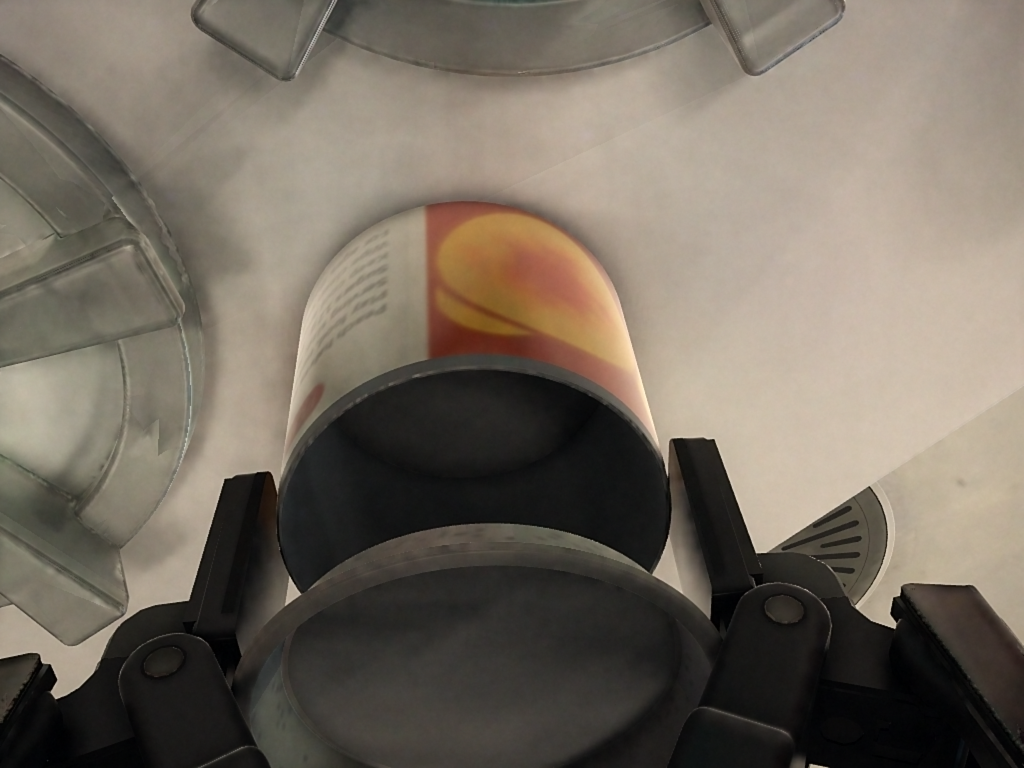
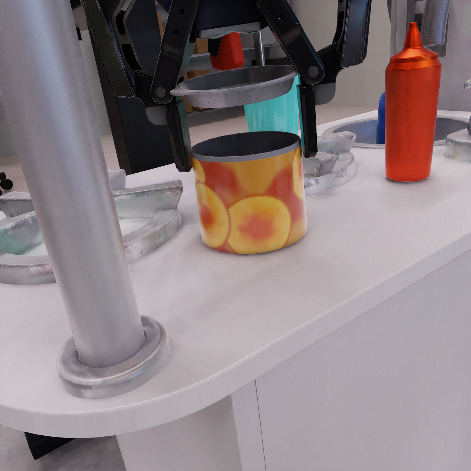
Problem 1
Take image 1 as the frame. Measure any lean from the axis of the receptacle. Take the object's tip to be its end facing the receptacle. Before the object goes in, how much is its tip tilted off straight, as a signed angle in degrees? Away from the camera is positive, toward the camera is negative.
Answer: -4.7°

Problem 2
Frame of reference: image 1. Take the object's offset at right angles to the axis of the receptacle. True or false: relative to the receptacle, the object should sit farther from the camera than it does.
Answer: False
